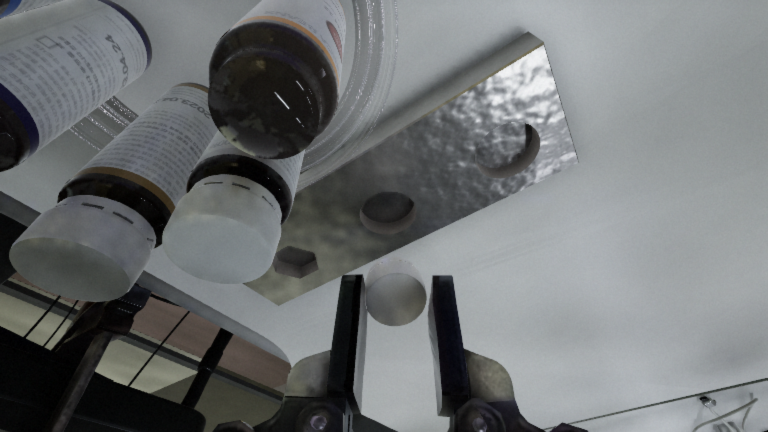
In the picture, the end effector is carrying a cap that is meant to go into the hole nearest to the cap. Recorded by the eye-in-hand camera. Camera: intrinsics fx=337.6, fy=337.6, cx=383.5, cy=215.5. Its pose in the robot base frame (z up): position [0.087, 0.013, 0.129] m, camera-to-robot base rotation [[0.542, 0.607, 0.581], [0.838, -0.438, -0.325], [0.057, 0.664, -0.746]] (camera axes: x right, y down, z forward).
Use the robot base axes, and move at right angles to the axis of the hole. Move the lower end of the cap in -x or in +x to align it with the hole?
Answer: -x

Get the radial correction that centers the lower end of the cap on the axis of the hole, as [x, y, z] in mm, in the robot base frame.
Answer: [-1.6, 1.6, 0.0]

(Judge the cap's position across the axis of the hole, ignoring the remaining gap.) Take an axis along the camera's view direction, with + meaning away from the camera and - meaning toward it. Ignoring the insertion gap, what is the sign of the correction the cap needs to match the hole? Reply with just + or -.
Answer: -

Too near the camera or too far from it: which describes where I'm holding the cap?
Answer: Too far from it.

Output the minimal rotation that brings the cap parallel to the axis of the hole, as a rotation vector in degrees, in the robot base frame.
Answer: [13, 20, 0]

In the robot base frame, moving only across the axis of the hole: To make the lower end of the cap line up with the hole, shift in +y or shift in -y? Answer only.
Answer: +y

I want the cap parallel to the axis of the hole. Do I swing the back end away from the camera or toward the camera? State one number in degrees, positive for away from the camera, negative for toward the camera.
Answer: 24

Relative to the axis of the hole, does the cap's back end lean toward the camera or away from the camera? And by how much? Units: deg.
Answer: 24 degrees toward

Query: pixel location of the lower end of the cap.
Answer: (393, 281)

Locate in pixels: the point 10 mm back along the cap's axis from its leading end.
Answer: (395, 295)

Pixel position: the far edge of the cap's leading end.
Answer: (395, 304)

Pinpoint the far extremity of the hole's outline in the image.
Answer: (390, 234)

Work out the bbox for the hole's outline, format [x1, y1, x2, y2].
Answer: [359, 191, 416, 234]

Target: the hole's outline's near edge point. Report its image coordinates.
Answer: (386, 191)

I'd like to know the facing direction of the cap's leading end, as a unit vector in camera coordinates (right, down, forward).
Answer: [-0.04, -0.30, 0.95]

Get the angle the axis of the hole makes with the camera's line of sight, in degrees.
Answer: 42

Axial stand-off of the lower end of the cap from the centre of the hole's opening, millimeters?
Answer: 36.1 mm

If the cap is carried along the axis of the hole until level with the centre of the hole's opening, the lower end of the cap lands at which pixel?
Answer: (387, 217)

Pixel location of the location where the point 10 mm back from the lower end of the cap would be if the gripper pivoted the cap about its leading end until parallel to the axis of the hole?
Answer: (395, 303)

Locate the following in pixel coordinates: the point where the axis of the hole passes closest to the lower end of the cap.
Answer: (394, 277)
